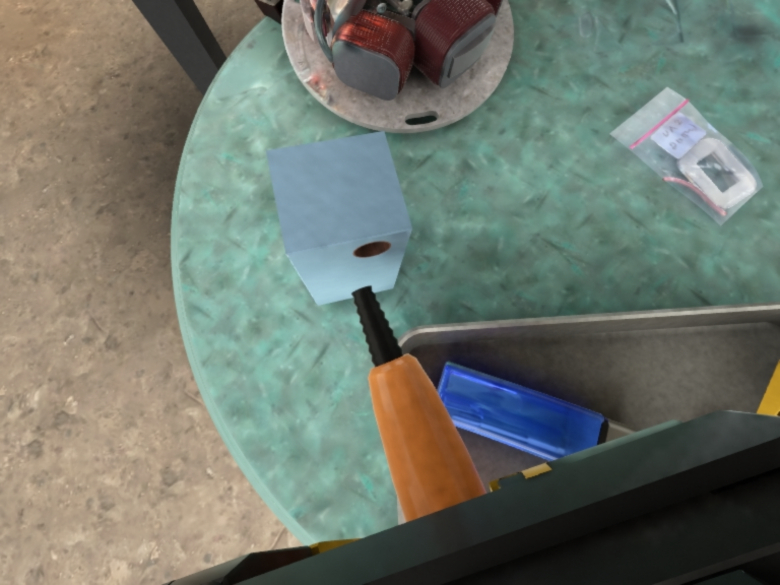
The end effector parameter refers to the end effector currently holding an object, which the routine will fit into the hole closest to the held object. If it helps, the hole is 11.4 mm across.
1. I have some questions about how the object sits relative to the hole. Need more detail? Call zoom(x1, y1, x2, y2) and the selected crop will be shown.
zoom(170, 230, 430, 490)
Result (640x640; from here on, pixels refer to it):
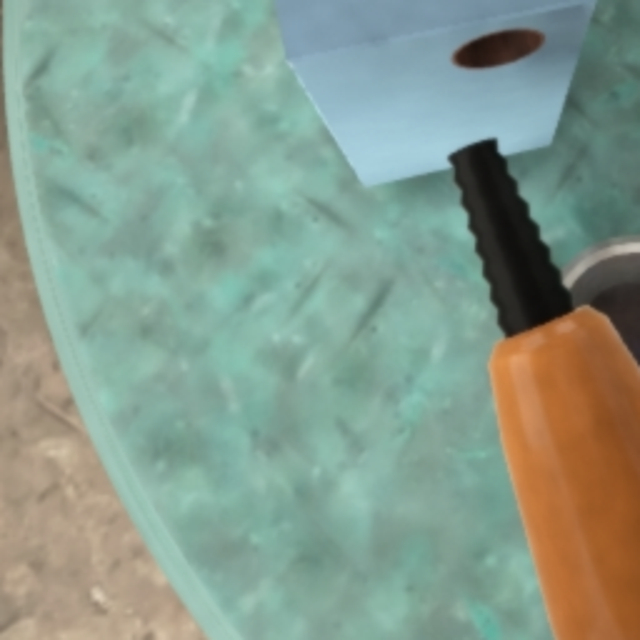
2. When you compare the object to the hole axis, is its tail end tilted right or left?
Right
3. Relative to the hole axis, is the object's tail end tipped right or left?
Right
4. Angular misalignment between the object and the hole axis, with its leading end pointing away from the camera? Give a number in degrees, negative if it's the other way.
-4
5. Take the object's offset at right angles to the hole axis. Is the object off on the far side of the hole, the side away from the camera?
No
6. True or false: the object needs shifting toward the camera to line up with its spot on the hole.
False
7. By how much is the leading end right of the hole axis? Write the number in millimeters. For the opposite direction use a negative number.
-6.3
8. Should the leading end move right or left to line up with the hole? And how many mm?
Right, 6.3 mm
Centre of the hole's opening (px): (498, 49)
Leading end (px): (470, 145)
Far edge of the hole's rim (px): (500, 64)
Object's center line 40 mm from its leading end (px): (592, 457)
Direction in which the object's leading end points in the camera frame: [-0.37, -0.92, 0.15]
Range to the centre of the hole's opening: 11.0 cm
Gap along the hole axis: 12.2 mm
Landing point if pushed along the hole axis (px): (449, 55)
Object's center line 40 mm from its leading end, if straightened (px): (550, 476)
